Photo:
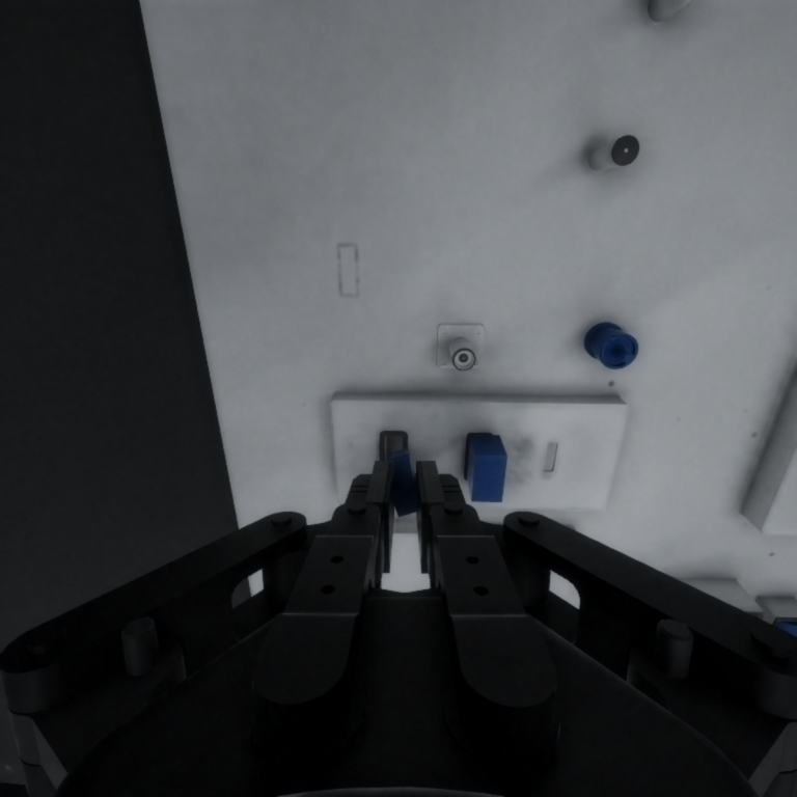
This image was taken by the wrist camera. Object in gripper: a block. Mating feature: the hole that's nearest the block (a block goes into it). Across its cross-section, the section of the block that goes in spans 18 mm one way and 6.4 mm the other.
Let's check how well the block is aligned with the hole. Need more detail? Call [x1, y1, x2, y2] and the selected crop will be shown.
[330, 400, 470, 540]
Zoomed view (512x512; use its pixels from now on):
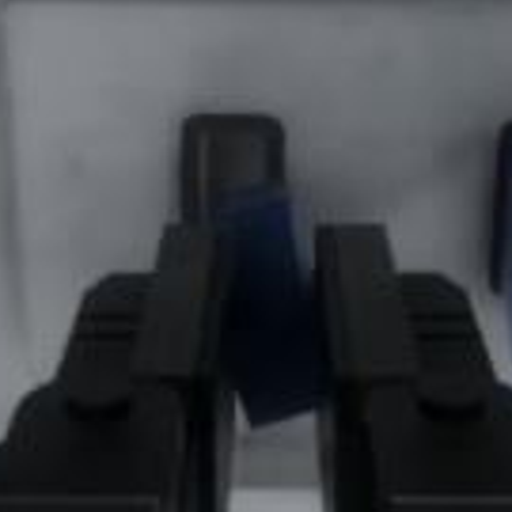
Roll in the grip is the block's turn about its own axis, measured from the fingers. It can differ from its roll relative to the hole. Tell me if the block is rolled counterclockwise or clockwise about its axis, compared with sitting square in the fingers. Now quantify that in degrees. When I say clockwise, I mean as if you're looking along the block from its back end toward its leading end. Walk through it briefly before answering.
Across its leading end, its midline runs from [247, 268] to [303, 251]
Square in the fingers, that would run from [246, 259] to [304, 259]
So it's rolled about 18° counterclockwise
Answer: 18 deg counterclockwise
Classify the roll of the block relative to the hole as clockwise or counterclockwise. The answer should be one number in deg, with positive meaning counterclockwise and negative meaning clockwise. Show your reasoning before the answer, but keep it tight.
Across its leading end, its midline runs from [247, 268] to [303, 251]
Matched to the hole, that would run from [246, 259] to [304, 259]
So it's rolled about 19° counterclockwise
Answer: 19
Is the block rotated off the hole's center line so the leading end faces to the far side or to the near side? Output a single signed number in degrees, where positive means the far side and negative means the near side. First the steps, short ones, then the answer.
If it were straight, the block would be seen about 33° from end-on
It's seen about 23° from end-on
Its back end leans 33 - 23 = 10° to the near side, so its leading end points to the far side
Answer: 10
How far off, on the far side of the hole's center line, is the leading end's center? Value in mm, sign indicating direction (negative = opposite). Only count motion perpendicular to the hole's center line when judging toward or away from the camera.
1.8
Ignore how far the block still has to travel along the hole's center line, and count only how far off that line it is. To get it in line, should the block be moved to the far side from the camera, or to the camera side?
To the camera side, 1.8 mm.
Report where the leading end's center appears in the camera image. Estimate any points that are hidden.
[275, 259]
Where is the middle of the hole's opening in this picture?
[232, 206]
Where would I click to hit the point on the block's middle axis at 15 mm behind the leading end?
[276, 318]
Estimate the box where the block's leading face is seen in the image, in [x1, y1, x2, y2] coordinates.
[221, 177, 328, 339]
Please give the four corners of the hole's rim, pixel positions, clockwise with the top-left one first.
[198, 131], [265, 132], [265, 279], [200, 278]
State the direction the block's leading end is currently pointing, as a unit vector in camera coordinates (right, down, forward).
[0.01, -0.23, 0.97]
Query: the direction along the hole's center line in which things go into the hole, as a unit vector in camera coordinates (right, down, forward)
[0.03, -0.40, 0.91]
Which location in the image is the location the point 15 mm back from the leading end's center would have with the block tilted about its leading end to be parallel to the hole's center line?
[272, 341]
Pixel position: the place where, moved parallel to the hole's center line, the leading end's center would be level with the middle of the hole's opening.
[276, 223]
